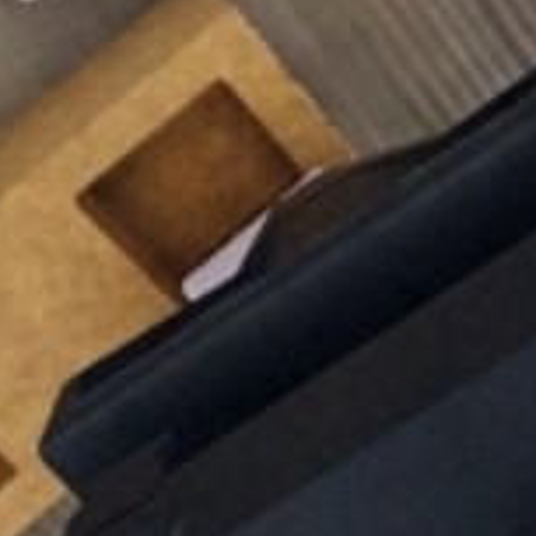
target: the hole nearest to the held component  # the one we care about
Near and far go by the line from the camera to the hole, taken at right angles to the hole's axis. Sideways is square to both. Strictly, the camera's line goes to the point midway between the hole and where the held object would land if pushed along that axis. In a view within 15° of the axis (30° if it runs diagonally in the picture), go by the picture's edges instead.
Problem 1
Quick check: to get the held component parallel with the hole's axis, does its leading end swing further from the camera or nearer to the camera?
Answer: Nearer

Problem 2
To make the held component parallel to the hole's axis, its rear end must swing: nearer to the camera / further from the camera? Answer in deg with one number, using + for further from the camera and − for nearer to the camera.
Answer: 8

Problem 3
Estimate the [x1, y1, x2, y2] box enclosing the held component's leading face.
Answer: [178, 163, 413, 425]

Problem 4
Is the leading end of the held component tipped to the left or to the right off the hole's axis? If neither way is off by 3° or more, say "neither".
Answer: Left

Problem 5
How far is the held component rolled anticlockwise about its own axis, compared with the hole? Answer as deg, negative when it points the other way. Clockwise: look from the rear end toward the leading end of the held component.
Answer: -6

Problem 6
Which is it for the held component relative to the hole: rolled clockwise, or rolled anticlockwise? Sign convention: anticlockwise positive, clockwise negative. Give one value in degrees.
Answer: -6

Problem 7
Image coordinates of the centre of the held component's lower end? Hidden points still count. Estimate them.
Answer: [301, 292]

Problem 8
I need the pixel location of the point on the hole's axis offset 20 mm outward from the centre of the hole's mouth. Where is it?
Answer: [230, 246]

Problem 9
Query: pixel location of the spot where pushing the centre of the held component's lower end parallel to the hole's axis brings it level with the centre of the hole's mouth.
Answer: [288, 272]

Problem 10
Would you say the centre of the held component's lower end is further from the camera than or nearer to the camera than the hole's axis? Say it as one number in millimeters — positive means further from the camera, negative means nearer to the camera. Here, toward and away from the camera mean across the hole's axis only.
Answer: 19

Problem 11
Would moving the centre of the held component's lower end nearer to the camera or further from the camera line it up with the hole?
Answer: Nearer

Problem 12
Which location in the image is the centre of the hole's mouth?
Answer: [205, 200]

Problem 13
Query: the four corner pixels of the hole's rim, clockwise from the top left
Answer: [71, 198], [221, 73], [329, 202], [189, 324]
